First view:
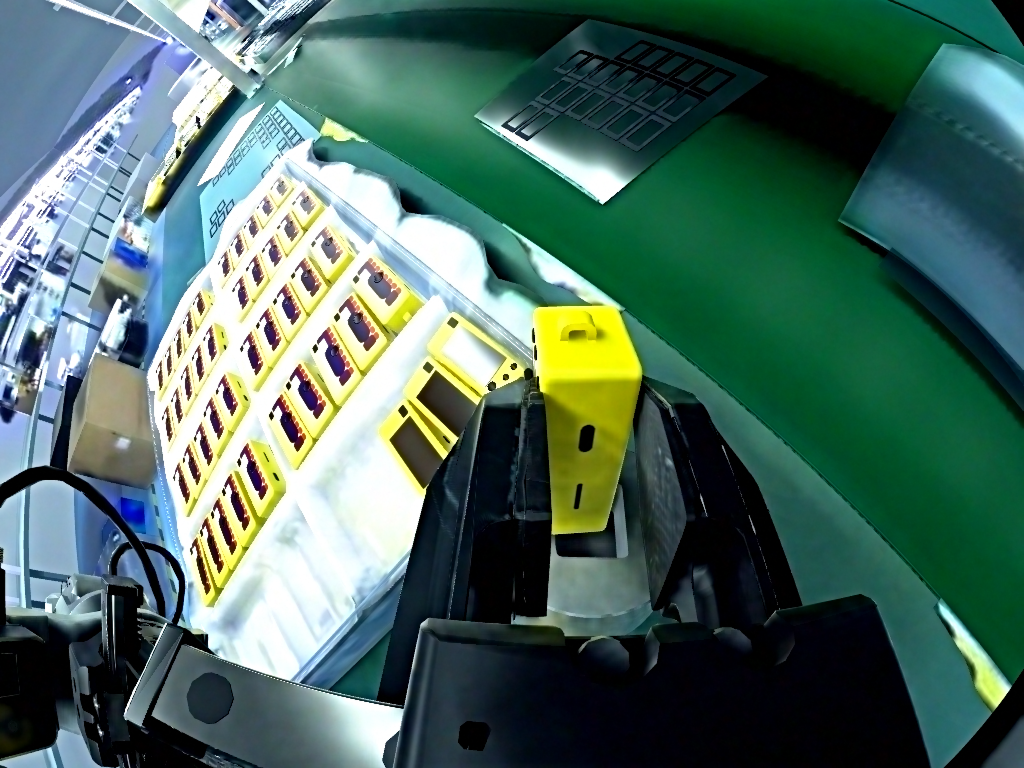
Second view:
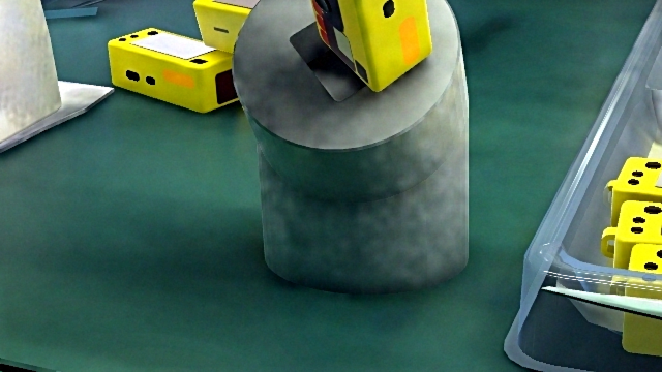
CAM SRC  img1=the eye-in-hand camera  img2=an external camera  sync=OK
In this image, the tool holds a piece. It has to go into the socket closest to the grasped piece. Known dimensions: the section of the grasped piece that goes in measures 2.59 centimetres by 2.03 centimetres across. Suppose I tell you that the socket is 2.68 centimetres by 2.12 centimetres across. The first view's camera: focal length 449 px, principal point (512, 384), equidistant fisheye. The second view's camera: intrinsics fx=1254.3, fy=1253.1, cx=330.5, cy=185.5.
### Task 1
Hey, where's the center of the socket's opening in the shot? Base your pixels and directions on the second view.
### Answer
(344, 50)

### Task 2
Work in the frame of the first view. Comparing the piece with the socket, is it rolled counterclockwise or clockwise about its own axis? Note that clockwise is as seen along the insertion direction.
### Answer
Counterclockwise

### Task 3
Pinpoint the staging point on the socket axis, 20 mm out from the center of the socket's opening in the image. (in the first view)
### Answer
(600, 478)

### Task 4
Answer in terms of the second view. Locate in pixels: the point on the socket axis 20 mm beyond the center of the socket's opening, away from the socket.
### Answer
(332, 7)

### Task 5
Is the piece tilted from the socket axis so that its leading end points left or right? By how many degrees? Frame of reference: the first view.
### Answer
Right, 1°

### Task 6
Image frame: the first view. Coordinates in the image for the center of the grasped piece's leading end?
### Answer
(567, 499)

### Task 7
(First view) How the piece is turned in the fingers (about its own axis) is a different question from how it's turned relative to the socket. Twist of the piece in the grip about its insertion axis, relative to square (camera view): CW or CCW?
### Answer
CCW

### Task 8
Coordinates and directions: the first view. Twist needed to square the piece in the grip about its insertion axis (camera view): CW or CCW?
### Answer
CW

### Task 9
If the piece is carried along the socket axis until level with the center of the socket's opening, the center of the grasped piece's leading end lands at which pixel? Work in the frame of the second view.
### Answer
(377, 49)

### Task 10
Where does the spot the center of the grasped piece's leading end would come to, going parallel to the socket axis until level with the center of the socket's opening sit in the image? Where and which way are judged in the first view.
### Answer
(566, 502)

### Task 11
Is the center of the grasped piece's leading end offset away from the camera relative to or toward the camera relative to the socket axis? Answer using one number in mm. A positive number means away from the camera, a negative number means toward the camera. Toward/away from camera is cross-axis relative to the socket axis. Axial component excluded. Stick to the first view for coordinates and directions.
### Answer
4.0

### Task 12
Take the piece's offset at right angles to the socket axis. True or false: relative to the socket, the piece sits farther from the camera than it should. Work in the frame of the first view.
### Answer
True

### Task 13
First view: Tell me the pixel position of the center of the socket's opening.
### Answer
(590, 518)

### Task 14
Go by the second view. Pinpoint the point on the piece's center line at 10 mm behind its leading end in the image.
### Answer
(372, 25)

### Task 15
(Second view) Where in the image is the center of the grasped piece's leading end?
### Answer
(376, 46)

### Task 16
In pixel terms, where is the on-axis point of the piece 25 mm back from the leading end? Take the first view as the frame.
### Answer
(573, 446)

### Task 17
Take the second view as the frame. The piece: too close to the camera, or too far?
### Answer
Too close

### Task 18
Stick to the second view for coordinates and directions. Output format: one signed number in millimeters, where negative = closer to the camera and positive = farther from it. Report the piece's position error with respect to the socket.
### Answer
-2.6
